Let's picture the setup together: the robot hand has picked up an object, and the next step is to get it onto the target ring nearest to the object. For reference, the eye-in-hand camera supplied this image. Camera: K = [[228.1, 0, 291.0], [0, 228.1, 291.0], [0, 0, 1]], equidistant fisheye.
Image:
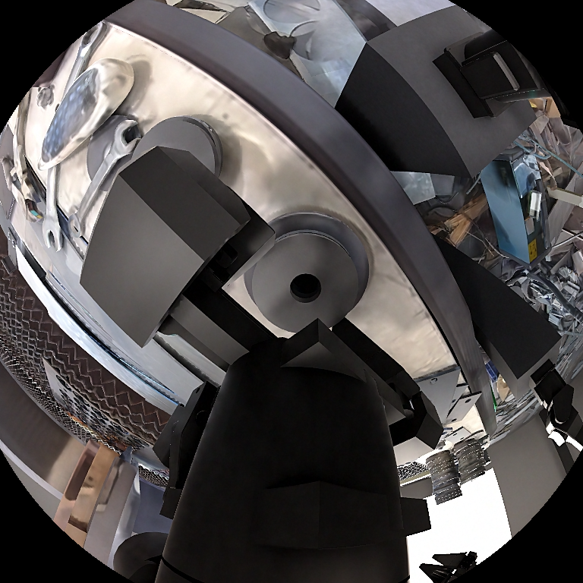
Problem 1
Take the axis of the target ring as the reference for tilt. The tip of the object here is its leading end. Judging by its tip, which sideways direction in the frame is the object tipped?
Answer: Left

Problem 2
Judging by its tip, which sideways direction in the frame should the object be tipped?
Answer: Right

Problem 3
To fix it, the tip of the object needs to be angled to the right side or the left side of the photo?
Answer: It needs to be angled to the right side.

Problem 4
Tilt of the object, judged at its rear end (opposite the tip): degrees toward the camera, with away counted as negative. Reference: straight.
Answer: 6°
